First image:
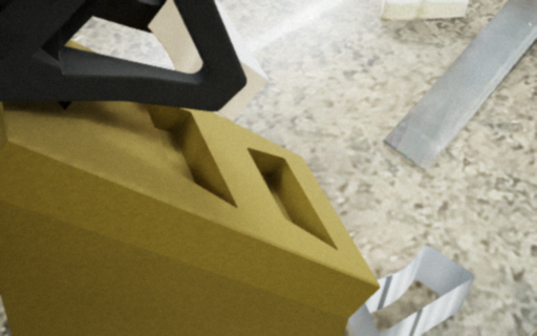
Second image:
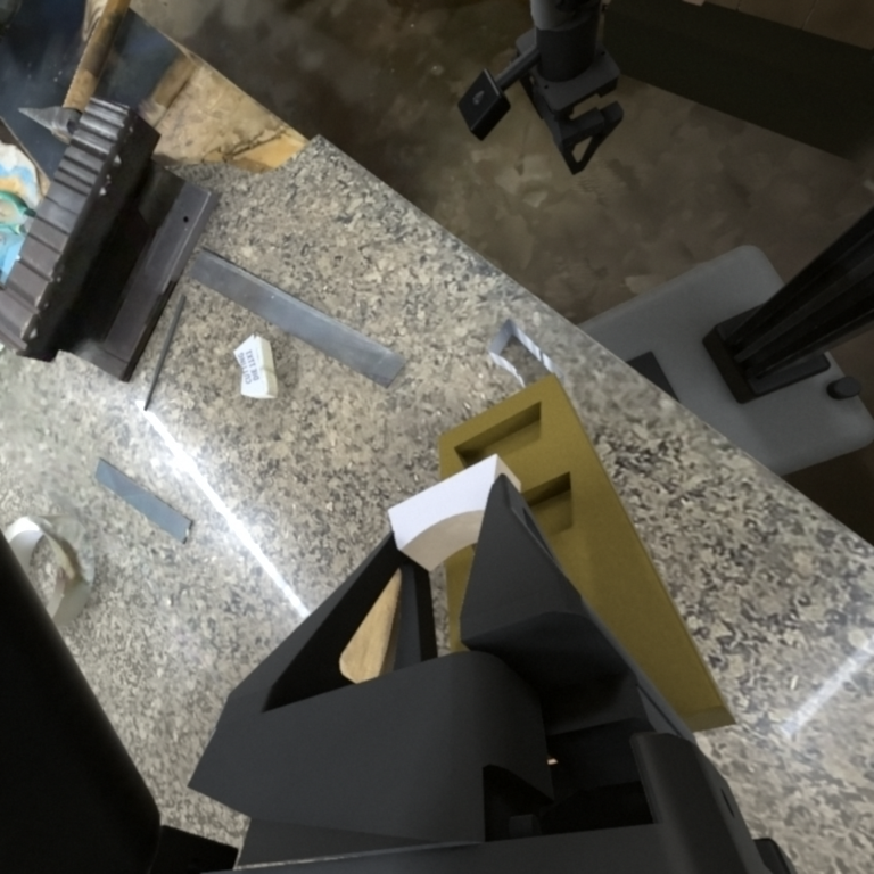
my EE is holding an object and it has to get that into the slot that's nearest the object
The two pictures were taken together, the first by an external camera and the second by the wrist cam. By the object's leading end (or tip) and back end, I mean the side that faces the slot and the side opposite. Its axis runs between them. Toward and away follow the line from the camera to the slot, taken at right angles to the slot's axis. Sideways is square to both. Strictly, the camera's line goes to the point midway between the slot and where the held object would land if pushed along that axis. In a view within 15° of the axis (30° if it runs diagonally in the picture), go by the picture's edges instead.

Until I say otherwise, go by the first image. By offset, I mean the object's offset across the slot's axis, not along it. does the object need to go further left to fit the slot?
no

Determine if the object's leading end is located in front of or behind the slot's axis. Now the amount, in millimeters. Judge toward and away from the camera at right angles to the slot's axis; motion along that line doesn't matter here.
4 mm behind
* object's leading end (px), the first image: (186, 67)
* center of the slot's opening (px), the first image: (185, 144)
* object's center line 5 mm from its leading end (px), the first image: (195, 55)
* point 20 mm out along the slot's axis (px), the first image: (223, 100)
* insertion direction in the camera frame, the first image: [-0.64, 0.70, 0.32]
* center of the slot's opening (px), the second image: (518, 520)
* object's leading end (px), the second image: (468, 530)
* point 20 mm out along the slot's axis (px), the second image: (493, 493)
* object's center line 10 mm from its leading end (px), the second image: (453, 516)
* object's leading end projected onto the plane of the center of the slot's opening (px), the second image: (493, 554)
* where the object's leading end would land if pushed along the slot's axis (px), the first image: (151, 110)

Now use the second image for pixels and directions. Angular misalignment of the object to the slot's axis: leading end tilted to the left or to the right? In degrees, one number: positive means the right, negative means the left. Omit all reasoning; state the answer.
1
